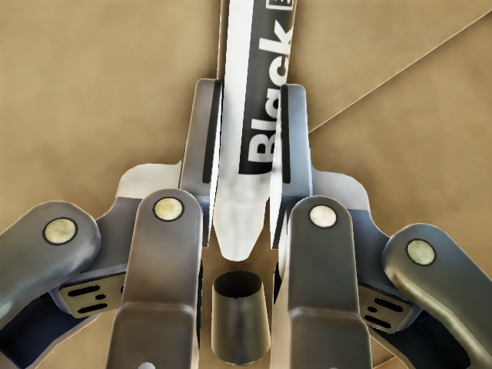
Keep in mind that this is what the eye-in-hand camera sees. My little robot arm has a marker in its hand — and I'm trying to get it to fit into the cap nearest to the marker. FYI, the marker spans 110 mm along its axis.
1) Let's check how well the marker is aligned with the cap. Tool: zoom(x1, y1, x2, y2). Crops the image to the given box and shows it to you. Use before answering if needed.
zoom(70, 30, 370, 330)
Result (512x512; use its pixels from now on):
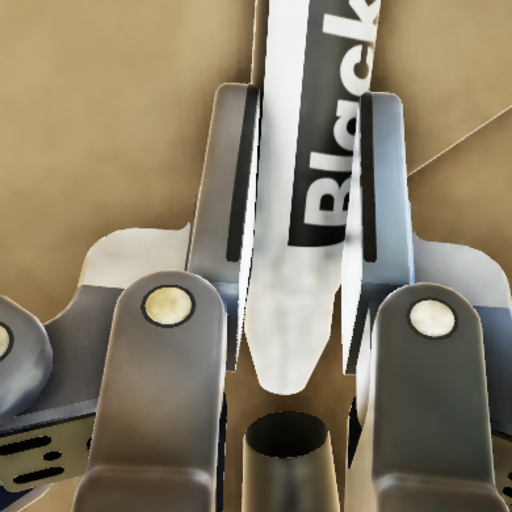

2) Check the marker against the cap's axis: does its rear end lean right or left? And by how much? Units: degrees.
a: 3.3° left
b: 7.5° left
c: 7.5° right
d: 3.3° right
c

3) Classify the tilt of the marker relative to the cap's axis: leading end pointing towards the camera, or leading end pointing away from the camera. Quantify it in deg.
Away, 1.2°

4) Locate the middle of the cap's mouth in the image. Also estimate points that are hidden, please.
[286, 434]

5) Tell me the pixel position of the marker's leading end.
[282, 382]

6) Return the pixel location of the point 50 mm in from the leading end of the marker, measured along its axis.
[309, 92]

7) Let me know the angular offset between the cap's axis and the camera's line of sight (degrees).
56.4°

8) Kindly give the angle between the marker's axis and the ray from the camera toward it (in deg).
59.1°

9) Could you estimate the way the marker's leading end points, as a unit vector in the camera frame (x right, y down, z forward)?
[-0.09, 0.92, 0.38]

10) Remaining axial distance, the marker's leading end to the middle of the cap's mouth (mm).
10.9 mm

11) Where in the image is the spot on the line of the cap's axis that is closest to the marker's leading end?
[283, 381]
